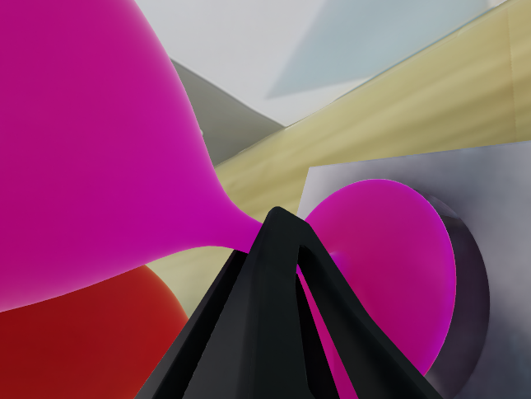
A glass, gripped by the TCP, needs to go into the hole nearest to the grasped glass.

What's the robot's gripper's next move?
Tilt the glass's rear end 2.9° down in the image and 3.0° closer to the camera, pivoting on its leading end. Shift the glass 1.6 mm closer to the camera. Then push it straight in.
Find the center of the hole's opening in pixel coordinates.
(374, 288)
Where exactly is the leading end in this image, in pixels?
(350, 279)
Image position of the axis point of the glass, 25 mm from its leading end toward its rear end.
(298, 257)
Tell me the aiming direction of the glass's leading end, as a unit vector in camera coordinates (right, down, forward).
[0.69, 0.47, 0.56]
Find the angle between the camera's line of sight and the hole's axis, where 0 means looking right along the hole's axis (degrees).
35.4
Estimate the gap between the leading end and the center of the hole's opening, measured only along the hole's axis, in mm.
12.2
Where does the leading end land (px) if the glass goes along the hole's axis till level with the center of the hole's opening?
(370, 286)
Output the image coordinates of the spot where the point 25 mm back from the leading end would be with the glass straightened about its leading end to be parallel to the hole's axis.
(299, 262)
